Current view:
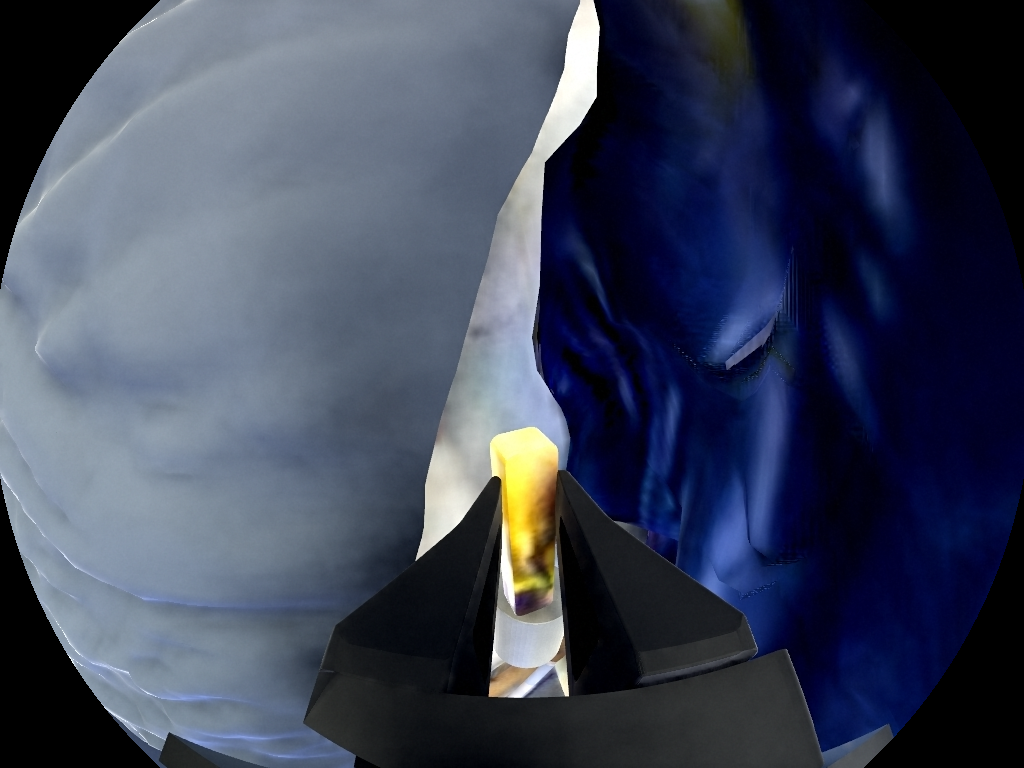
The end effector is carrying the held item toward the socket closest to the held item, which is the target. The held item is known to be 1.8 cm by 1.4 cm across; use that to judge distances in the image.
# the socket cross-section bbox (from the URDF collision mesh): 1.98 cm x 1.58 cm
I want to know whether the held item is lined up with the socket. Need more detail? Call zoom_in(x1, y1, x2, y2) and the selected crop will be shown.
zoom_in(450, 460, 630, 640)
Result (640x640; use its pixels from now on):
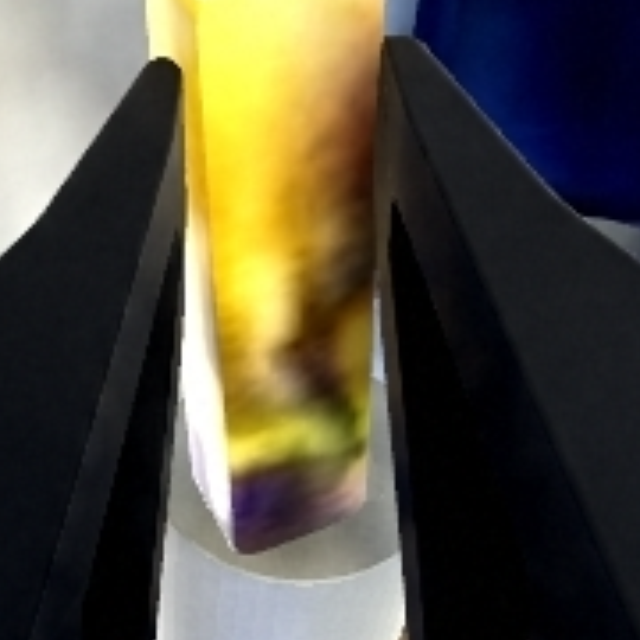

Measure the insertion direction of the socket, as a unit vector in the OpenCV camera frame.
[-0.04, 0.93, 0.36]

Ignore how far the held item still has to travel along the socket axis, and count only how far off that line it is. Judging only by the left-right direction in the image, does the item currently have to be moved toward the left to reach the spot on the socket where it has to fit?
No

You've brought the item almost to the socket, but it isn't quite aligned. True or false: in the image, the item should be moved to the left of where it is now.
False

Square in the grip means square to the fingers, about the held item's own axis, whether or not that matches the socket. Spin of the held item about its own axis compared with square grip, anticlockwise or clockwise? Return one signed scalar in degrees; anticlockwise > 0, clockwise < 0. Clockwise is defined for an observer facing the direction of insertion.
24

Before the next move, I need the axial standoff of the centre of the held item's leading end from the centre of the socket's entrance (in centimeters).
0.49 cm

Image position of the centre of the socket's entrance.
(299, 462)

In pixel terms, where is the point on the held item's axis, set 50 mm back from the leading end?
(270, 226)

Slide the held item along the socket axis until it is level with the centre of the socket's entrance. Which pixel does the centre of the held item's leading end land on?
(275, 521)

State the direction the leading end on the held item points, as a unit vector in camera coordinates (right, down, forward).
[0.05, 0.93, 0.36]

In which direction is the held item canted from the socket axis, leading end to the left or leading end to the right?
Right

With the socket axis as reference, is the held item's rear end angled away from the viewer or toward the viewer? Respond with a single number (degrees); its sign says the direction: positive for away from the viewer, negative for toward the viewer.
-1

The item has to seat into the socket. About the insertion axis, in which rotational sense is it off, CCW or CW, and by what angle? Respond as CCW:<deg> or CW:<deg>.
CCW:13

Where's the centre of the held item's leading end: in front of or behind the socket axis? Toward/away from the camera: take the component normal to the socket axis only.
In front

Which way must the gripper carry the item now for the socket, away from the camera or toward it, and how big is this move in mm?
Away from the camera, 10.4 mm.

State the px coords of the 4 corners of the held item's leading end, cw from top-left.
(197, 483), (313, 442), (361, 518), (241, 564)

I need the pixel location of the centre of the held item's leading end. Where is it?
(278, 501)

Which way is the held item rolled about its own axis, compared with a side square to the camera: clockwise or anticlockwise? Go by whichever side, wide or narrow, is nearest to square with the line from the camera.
Anticlockwise

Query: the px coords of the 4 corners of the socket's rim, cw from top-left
(216, 426), (357, 409), (386, 497), (236, 518)
